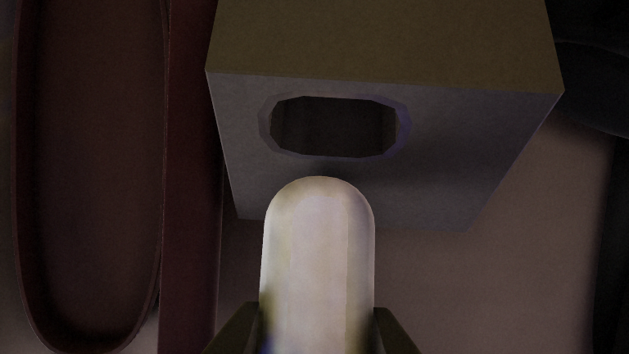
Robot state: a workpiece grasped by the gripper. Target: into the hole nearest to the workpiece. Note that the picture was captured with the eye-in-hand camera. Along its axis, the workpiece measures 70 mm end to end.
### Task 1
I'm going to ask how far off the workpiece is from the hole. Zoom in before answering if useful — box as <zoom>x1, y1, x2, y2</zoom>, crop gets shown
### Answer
<zoom>110, 4, 460, 354</zoom>
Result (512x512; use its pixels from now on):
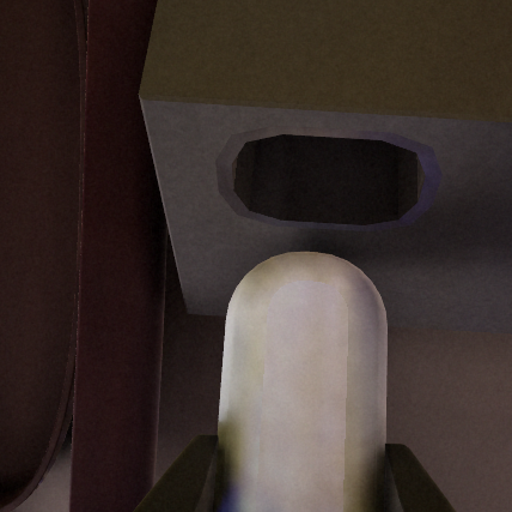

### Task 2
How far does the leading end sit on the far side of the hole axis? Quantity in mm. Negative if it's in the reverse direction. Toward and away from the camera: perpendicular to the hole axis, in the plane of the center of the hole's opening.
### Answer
15

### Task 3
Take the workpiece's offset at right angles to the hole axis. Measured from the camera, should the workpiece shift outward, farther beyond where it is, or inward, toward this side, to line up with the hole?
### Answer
Inward

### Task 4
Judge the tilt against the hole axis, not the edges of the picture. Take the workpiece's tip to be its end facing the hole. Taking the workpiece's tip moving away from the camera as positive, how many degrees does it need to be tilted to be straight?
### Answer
13°

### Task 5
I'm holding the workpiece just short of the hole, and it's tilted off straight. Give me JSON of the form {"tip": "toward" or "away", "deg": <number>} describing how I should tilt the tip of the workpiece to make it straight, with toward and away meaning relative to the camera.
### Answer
{"tip": "away", "deg": 13}
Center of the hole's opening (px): (327, 183)
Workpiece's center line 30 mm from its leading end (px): (300, 465)
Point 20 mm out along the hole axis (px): (321, 319)
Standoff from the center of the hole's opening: 3 mm
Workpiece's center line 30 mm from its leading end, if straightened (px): (298, 458)
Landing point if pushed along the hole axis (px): (310, 238)
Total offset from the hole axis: 15 mm
